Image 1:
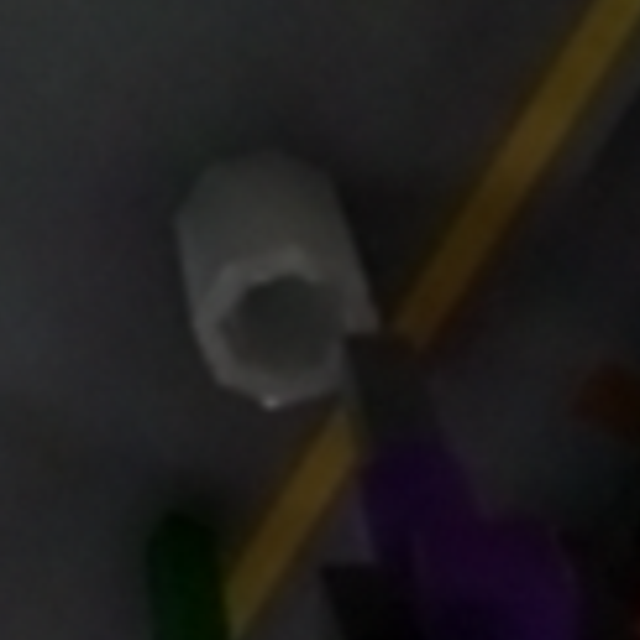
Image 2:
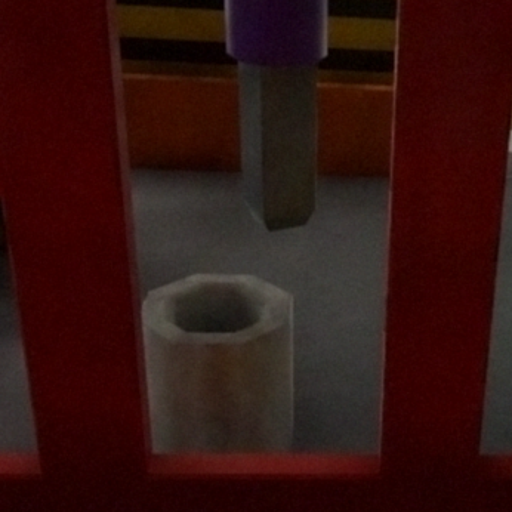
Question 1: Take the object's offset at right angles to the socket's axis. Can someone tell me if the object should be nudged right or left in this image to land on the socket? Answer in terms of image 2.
It should be nudged left.
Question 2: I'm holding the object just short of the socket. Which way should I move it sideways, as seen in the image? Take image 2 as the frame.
Left.
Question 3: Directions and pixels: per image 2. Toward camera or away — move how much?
4.1 mm away from the camera.
